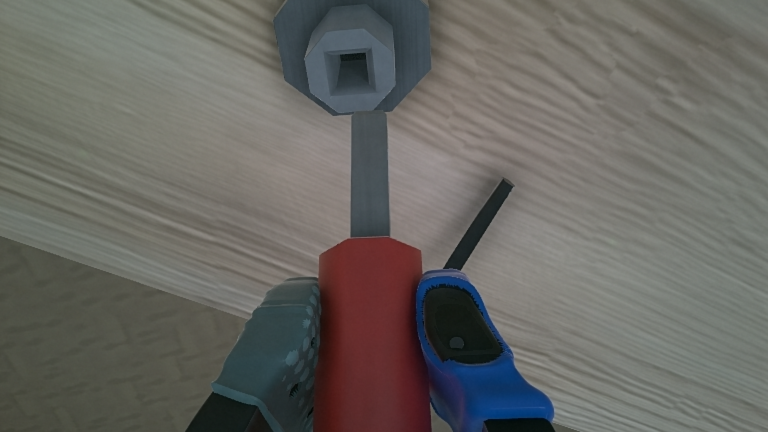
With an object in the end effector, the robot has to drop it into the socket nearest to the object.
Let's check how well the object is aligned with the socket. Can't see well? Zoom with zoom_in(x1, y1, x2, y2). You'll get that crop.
zoom_in(260, 0, 550, 290)
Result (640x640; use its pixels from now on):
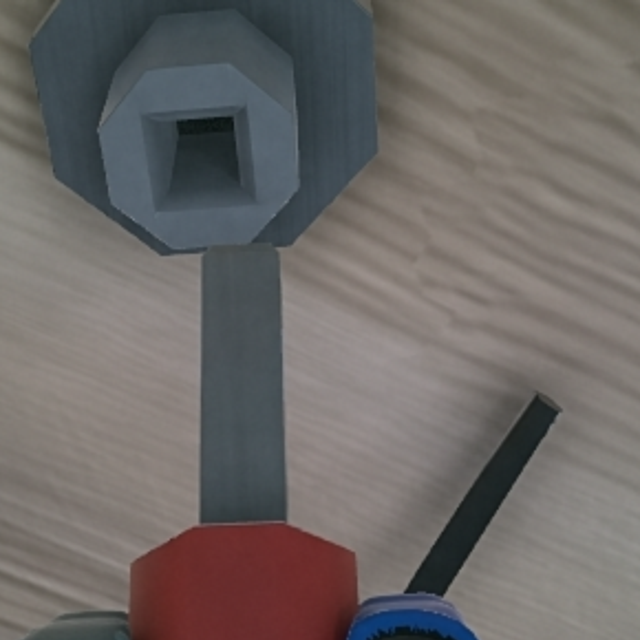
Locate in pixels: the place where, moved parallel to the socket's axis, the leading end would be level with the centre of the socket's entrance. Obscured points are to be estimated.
(250, 121)
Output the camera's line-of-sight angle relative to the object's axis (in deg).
51°
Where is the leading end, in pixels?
(242, 261)
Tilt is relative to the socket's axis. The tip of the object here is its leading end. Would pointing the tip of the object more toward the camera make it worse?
Yes
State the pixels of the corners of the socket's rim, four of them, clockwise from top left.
(144, 117), (242, 109), (252, 201), (158, 208)
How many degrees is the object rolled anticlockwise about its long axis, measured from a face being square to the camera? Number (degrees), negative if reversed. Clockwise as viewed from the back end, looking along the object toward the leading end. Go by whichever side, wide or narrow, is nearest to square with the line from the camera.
4
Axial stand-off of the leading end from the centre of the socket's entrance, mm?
36 mm
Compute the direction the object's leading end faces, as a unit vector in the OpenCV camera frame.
[-0.02, -0.87, 0.50]
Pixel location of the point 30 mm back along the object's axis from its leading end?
(245, 527)
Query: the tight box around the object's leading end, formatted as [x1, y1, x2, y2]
[203, 236, 279, 285]
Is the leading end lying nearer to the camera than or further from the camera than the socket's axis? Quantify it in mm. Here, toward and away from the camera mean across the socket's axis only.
Nearer, 6 mm
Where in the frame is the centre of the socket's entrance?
(199, 160)
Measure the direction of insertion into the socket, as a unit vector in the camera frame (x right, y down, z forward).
[0.01, -0.60, 0.80]
